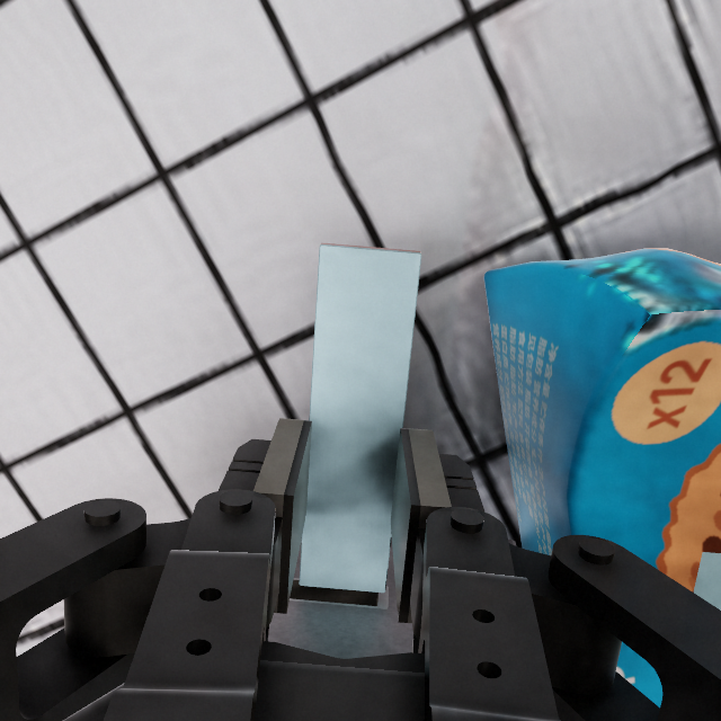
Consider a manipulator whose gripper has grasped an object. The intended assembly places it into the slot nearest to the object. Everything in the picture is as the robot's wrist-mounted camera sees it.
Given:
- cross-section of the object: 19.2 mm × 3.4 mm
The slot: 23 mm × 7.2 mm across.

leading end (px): [342, 584]
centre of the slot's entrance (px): [326, 592]
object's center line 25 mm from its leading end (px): [350, 486]
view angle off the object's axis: 53.3°
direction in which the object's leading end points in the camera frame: [-0.08, 0.93, 0.35]
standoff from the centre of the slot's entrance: 2 mm
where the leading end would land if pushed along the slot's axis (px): [342, 592]

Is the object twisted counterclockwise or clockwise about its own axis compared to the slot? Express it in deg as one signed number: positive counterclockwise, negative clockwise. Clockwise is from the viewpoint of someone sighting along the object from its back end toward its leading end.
1.4

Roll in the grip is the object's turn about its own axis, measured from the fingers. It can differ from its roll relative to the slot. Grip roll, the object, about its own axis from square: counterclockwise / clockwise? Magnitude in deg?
0.9° clockwise

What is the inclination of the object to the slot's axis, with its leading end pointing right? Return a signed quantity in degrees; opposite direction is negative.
-0.8

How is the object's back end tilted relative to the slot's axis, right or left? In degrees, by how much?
0.8° right

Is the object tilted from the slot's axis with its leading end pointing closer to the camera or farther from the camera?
farther

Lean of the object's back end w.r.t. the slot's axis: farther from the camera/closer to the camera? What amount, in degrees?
2.5° closer
